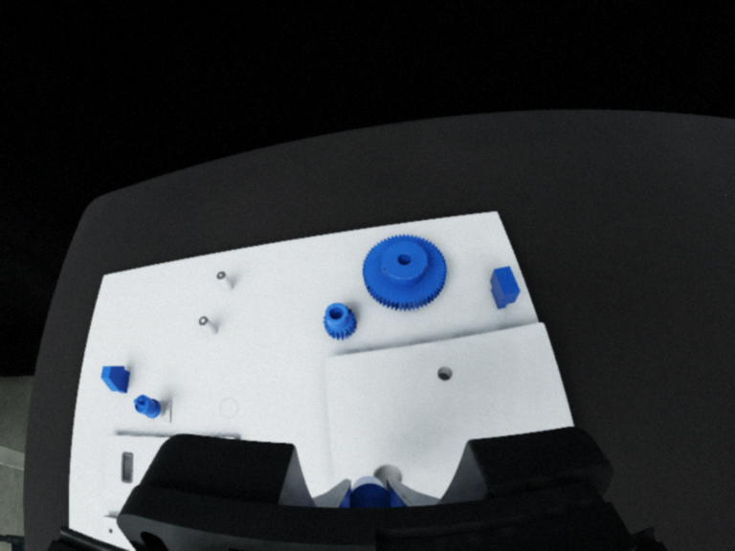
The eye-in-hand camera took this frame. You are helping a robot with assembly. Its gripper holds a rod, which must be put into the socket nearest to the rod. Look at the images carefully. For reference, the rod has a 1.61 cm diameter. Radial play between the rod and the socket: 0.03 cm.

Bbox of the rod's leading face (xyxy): [352, 475, 384, 505]
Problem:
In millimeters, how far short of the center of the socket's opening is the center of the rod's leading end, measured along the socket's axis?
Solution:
Unclear from nearly end-on: about 10 to 33 mm. A side view would settle it.
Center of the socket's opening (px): (387,477)
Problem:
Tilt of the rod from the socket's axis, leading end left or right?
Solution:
Left
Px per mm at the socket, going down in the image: 1.7
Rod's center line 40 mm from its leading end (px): (369,500)
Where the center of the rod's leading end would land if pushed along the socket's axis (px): (372,490)
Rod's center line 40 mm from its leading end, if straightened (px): (358,492)
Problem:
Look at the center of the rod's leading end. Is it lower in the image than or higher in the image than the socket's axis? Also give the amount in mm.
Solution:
Lower, 7.6 mm
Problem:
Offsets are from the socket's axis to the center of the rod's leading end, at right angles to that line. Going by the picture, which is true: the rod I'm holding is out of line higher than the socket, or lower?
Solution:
lower
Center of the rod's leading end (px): (368,490)
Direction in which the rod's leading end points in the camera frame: [-0.01, 0.46, 0.89]
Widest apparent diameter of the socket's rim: 29 px
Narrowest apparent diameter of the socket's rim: 28 px
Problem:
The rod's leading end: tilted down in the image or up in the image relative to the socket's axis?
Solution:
Up
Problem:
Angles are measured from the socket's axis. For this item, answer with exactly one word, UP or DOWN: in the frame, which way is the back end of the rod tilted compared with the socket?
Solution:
DOWN
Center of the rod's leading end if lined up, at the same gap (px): (385,476)
